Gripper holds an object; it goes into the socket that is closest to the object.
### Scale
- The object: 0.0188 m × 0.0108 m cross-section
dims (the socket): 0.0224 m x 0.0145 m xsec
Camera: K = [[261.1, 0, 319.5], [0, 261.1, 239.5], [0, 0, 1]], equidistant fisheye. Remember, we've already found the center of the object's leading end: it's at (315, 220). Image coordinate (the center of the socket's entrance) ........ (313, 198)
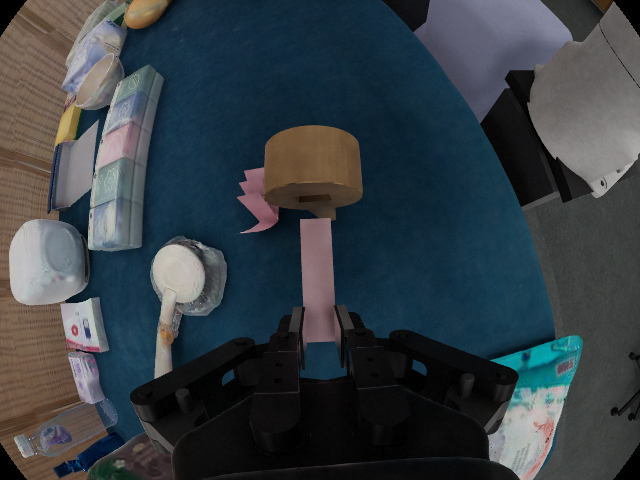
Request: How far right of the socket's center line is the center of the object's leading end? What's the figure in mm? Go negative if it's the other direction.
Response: 1.0

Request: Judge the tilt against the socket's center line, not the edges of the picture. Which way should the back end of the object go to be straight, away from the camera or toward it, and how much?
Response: Away from the camera, 4 degrees.

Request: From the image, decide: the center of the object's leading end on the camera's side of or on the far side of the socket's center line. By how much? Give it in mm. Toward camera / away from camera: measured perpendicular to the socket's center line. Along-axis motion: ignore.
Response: Can't tell exactly from this view: probably between 0.0 mm and 10.0 mm to the far side. A closer look or another angle would help.

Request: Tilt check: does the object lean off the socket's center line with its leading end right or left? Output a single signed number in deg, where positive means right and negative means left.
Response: -1

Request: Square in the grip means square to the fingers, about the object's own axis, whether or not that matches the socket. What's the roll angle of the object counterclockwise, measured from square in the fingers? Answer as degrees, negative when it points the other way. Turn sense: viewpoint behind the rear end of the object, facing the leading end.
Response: 1
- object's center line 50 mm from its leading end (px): (318, 300)
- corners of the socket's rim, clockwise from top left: (293, 196), (329, 194), (332, 200), (299, 202)
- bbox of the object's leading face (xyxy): [300, 218, 330, 223]
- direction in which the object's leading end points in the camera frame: [-0.05, -0.98, 0.19]
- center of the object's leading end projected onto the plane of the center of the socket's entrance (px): (314, 199)
